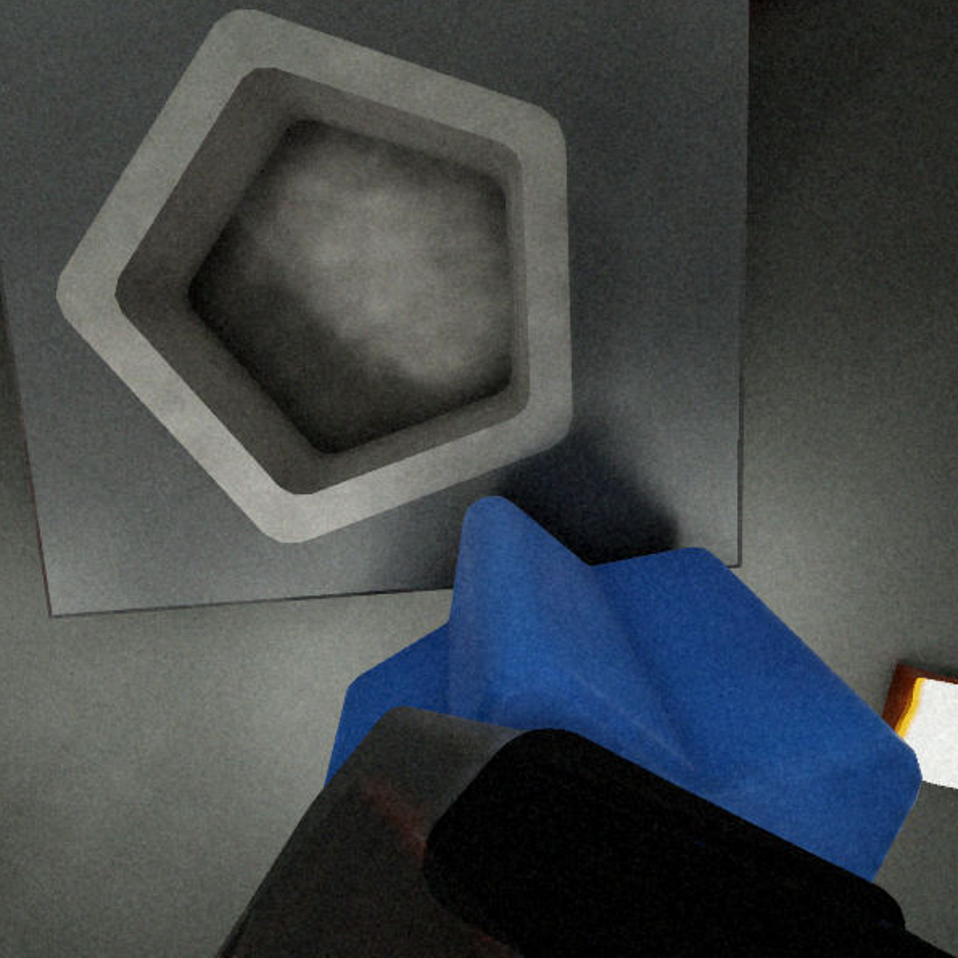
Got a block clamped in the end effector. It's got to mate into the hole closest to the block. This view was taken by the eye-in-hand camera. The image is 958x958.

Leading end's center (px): (553, 679)
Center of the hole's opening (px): (345, 289)
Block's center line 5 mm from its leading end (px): (559, 701)
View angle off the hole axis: 6°
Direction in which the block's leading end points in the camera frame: [-0.13, -0.19, 0.97]
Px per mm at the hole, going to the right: 9.8
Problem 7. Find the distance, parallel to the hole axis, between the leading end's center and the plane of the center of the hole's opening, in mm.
Hard to tell when looking along the axis: about 1 to 12 mm. A side view would help.
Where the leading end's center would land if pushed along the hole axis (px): (546, 656)
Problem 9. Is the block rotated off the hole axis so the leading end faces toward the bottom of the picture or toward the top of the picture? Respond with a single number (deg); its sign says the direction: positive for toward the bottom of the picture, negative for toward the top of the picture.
-1
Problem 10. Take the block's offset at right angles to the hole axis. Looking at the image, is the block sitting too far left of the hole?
No
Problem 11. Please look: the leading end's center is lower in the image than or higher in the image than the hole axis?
Lower
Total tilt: 1°
